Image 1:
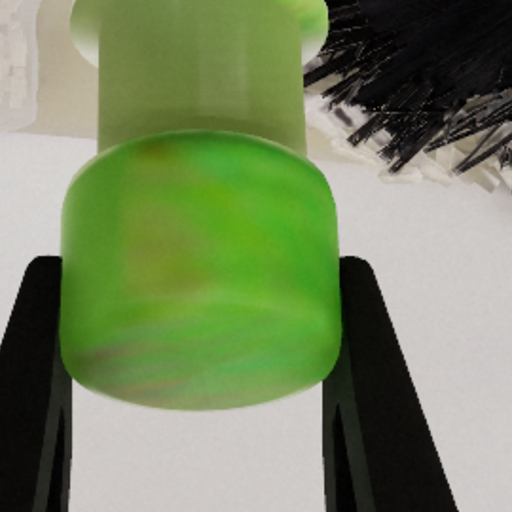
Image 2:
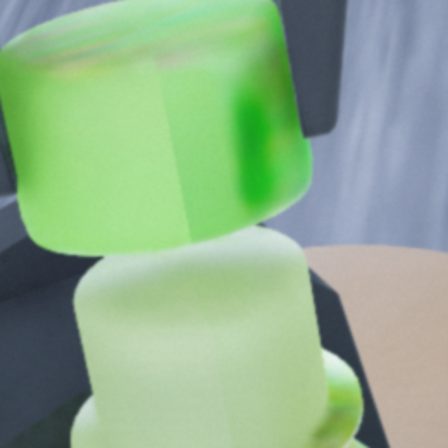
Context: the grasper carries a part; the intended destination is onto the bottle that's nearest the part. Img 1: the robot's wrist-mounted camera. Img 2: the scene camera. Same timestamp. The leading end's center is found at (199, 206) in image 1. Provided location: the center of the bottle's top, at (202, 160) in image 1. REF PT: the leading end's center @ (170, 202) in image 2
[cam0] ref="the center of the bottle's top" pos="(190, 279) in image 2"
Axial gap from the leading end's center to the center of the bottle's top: 7.3 mm
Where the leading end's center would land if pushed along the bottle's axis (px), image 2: (183, 263)

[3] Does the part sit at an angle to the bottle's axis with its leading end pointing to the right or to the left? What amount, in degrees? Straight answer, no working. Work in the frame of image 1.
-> 0°

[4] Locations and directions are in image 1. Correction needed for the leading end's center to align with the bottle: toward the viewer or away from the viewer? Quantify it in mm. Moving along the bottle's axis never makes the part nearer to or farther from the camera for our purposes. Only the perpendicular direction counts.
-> Away, 3.7 mm

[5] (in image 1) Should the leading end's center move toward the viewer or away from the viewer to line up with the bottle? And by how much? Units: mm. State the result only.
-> Away, 3.7 mm
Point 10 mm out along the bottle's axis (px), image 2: (172, 194)
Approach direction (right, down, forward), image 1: [-0.03, -0.94, 0.34]
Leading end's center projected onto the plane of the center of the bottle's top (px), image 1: (199, 147)
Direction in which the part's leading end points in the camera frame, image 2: [0.16, 0.94, 0.30]
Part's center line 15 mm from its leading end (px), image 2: (142, 63)

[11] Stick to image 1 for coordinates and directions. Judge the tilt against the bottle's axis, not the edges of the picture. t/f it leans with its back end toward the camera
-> true

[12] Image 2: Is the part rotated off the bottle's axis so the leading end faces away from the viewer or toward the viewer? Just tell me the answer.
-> Toward

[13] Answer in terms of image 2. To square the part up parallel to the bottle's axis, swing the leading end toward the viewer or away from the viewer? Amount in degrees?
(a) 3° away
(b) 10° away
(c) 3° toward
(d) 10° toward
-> b
